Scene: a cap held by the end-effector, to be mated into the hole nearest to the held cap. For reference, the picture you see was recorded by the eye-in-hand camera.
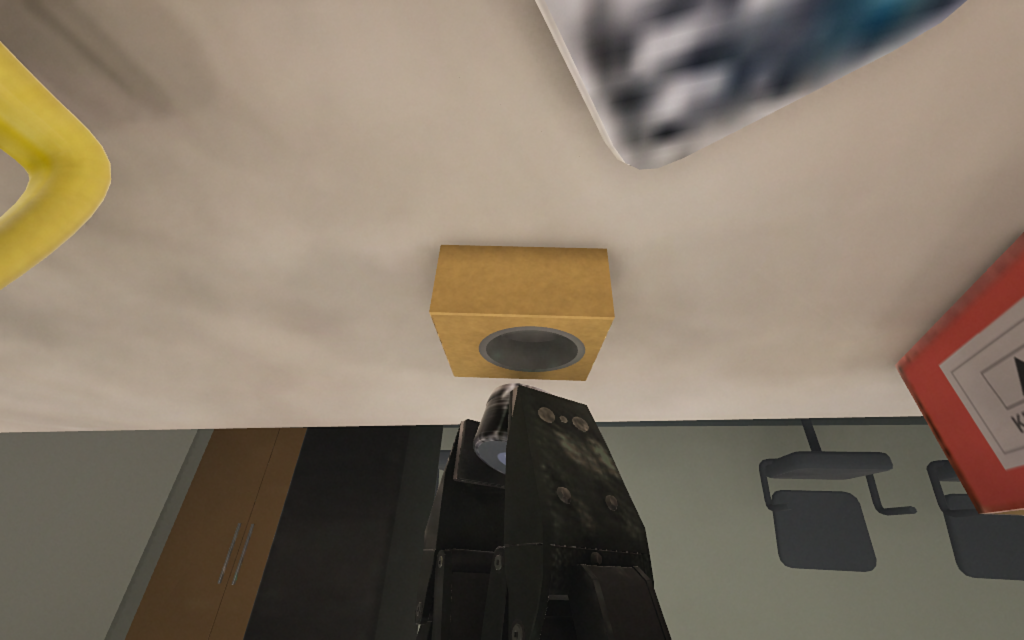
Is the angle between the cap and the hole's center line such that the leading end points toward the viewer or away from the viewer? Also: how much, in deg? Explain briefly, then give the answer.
Leading end at [531, 410]
10 mm back along its center line: [523, 434]
If it were straight, that would be at [530, 438]
The difference has a component of 1.6 px toward the viewer
At about 0.66 px/mm, that's 1.6 / 0.66 = 2.4 mm
Its back end leans asin(2.4 / 10) = 14° that way, so its leading end points away from the viewer
Answer: Away, 14 degrees
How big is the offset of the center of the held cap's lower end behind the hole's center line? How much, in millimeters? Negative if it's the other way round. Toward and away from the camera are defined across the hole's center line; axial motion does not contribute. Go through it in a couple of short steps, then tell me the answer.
Leading end at [531, 410], hole at [531, 351]
Gap along the axis ≈ 17.8 mm
Pushed straight in, it lands at [531, 364]
Its miss has a component of 12.9 px away from the viewer
Scale that way ≈ 1.09 px/mm
Offset = 12.9 / 1.09 = 11.8 mm
Answer: 11.8
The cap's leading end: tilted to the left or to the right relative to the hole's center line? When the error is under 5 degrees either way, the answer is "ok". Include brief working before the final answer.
Leading end at [531, 410]
10 mm back along its center line: [523, 434]
If it were straight, that would be at [530, 438]
The difference has a component of 7.5 px to the left
At about 2.87 px/mm, that's 7.5 / 2.87 = 2.6 mm
Its back end leans asin(2.6 / 10) = 15° that way, so its leading end points to the right
Answer: Right
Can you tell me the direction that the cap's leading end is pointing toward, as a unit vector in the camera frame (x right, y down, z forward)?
[0.31, -0.68, 0.66]
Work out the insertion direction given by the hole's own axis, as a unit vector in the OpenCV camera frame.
[0.04, -0.87, 0.50]
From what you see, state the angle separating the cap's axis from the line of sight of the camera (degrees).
60 degrees
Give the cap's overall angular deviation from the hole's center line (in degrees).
21 degrees
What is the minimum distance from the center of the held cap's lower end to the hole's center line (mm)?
11.8 mm
